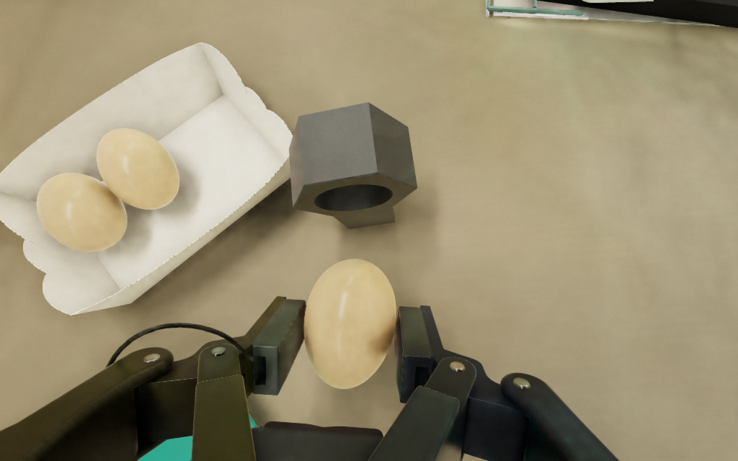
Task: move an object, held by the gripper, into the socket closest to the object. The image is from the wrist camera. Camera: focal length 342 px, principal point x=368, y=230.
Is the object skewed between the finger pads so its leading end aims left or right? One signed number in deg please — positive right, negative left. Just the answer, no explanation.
5.5

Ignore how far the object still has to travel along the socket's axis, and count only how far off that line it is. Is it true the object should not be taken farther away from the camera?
No

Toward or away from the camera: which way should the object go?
Away from the camera

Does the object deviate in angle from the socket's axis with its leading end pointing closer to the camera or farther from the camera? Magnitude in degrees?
Closer, 15.0°

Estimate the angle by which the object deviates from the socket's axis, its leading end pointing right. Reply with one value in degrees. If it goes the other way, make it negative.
15.0

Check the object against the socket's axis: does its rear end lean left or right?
Left
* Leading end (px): x=359, y=259
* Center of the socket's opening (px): x=353, y=199
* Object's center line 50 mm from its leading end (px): x=343, y=364
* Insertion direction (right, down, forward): [-0.11, -0.97, 0.22]
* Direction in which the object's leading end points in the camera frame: [0.15, -0.99, -0.02]

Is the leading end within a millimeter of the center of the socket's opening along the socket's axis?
No
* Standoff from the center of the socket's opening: 33.9 mm
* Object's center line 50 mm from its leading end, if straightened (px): x=372, y=373
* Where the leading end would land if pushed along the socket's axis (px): x=352, y=190
